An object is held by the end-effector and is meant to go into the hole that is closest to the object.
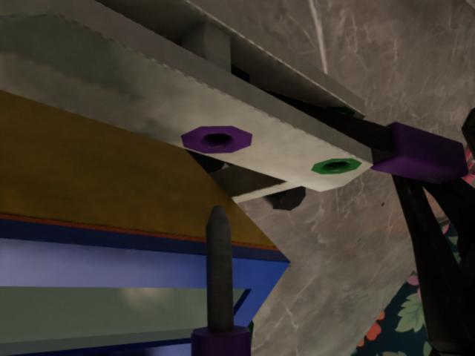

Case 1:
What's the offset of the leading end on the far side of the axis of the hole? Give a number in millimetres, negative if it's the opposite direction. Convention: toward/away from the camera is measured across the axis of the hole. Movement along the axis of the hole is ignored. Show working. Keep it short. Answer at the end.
Leading end at (217,205), hole at (217,140)
Gap along the axis ≈ 16.0 mm
Pushed straight in, it lands at (216,143)
Its miss has a component of 2.8 px to the far side
Scale that way ≈ 1.57 px/mm
Offset = 2.8 / 1.57 = 1.8 mm
Final answer: 1.8

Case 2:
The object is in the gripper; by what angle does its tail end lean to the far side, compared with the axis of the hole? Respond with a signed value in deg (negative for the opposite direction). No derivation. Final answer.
8

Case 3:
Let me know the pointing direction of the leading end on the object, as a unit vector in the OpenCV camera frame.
[-0.03, -0.98, 0.17]

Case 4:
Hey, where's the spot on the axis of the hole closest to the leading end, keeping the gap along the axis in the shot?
(218,204)
